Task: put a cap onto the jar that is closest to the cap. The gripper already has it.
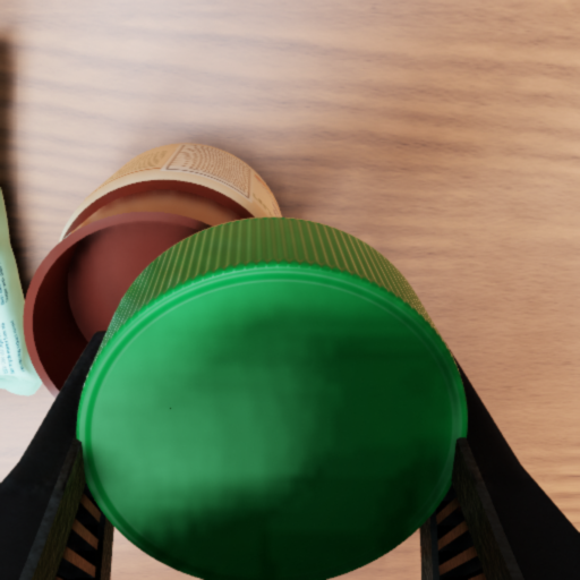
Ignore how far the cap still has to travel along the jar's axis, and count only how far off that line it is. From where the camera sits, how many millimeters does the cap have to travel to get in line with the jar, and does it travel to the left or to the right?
25 mm, to the left
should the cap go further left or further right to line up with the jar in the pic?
further left
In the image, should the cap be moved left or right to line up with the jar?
Left
